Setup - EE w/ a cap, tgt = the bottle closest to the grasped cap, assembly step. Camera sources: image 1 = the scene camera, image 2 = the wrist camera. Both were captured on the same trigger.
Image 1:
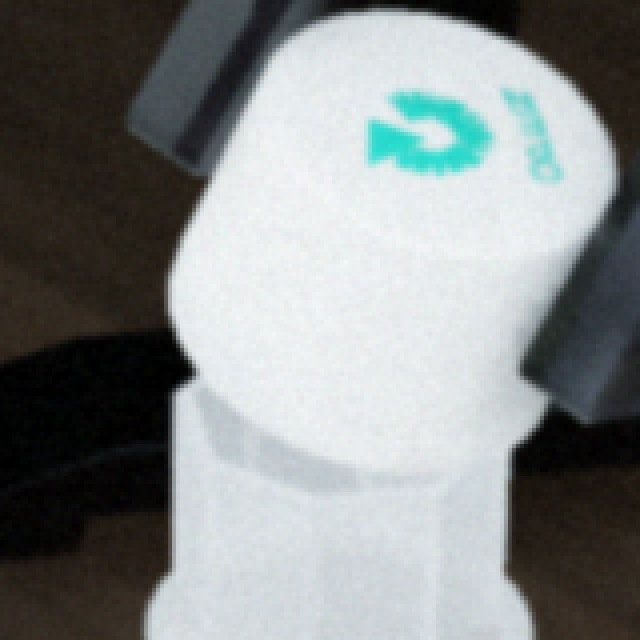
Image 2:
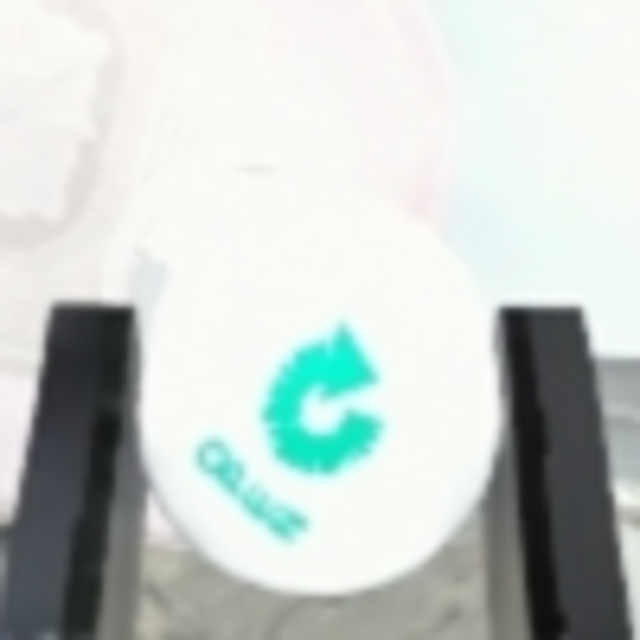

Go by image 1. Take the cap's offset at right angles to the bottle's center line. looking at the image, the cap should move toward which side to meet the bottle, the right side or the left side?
the left side
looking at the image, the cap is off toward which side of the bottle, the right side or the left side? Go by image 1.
the right side
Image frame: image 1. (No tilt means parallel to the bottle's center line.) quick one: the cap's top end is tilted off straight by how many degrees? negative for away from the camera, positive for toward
+9.0°
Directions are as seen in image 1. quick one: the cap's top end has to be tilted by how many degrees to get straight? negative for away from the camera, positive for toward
-9.0°
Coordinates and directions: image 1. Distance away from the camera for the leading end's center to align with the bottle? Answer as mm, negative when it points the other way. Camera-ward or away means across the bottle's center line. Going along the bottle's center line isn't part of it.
-2.2
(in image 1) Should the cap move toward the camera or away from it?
toward
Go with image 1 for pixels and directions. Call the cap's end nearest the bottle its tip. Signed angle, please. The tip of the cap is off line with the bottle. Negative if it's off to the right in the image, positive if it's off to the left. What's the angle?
14.0°
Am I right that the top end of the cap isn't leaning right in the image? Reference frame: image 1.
No
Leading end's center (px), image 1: [361, 335]
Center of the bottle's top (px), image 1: [341, 414]
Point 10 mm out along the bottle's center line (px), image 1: [345, 311]
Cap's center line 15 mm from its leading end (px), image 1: [410, 201]
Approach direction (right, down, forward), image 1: [-0.08, 0.81, 0.59]
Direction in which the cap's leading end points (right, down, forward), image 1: [-0.32, 0.68, 0.66]
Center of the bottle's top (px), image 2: [303, 324]
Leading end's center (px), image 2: [321, 364]
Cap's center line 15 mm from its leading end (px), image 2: [322, 403]
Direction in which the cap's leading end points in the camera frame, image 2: [-0.01, -0.24, 0.97]
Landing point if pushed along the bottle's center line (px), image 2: [302, 350]
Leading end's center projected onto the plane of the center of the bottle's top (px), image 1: [358, 400]
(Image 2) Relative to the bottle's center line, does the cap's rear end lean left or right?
Left
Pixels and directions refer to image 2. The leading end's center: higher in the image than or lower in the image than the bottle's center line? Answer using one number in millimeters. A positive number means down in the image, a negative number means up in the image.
+2.6
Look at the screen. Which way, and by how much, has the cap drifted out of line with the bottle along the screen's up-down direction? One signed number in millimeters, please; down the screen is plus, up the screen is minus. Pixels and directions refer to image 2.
+2.6 mm
